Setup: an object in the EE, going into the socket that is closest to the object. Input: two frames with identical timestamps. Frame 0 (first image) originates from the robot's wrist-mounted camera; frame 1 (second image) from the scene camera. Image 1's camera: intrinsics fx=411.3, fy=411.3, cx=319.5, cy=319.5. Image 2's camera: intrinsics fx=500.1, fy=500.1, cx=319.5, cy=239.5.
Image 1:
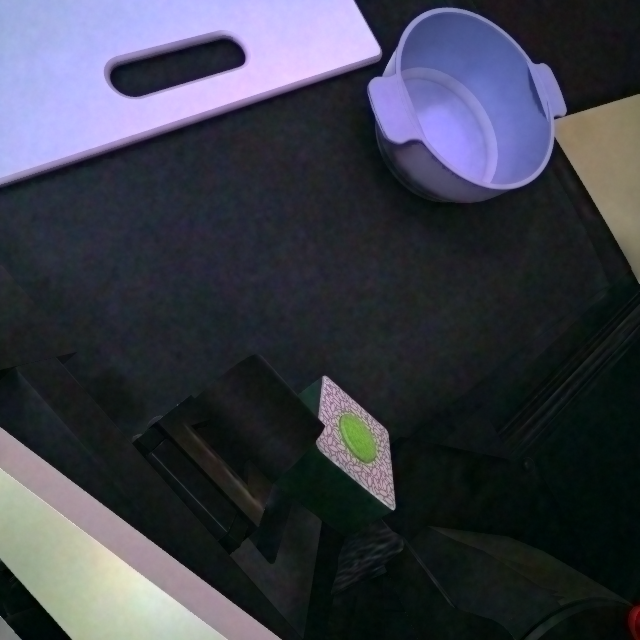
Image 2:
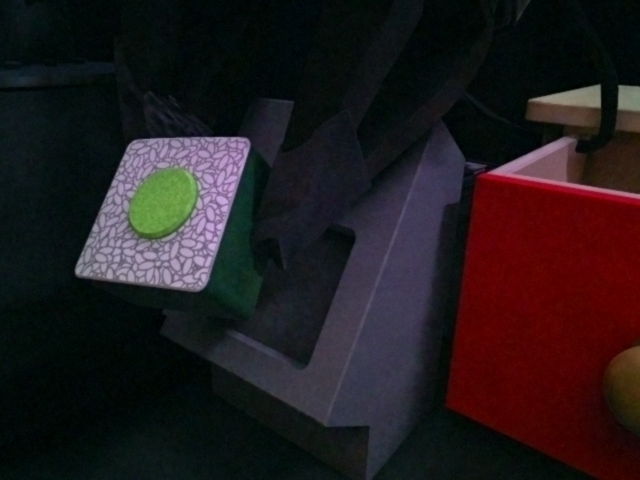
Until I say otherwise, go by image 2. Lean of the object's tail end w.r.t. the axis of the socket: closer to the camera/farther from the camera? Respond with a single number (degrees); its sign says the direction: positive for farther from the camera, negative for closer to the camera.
-6

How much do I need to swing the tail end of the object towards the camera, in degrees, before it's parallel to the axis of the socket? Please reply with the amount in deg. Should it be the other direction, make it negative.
-6

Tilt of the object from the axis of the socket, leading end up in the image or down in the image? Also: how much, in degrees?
10° down

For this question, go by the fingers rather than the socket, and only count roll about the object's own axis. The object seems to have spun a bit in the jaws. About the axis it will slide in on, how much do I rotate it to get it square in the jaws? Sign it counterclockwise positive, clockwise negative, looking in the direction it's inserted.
-16°

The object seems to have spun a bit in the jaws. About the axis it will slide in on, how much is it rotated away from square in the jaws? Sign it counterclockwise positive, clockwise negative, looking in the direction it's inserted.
16°

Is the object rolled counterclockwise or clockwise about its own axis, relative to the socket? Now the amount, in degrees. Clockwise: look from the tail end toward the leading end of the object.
14° counterclockwise

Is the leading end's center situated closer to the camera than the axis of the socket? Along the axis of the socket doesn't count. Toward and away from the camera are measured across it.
no

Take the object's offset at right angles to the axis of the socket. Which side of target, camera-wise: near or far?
Far.

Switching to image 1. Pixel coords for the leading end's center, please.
(314, 466)

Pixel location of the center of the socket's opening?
(253, 484)

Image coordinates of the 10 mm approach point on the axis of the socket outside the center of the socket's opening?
(274, 472)

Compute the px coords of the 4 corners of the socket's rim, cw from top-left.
(237, 418), (295, 492), (273, 569), (197, 474)

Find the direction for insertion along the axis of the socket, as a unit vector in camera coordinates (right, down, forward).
[-0.80, 0.56, 0.21]

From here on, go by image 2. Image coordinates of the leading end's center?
(210, 244)

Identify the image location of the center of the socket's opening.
(276, 278)

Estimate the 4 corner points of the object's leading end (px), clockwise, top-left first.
(177, 181), (291, 182), (252, 322), (131, 305)

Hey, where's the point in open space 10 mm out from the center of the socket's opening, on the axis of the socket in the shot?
(256, 270)

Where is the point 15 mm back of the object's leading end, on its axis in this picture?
(177, 218)

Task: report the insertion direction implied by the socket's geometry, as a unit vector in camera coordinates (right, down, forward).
[0.49, 0.29, 0.82]

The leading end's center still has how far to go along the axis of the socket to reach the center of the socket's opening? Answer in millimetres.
25.0 mm

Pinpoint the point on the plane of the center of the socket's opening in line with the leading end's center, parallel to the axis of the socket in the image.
(266, 267)

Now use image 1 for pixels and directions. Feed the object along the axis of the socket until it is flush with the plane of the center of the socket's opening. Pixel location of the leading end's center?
(260, 498)

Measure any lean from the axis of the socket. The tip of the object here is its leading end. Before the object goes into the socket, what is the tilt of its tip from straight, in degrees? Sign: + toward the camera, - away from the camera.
-11°

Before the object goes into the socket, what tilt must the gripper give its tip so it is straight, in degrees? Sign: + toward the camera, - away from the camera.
+11°
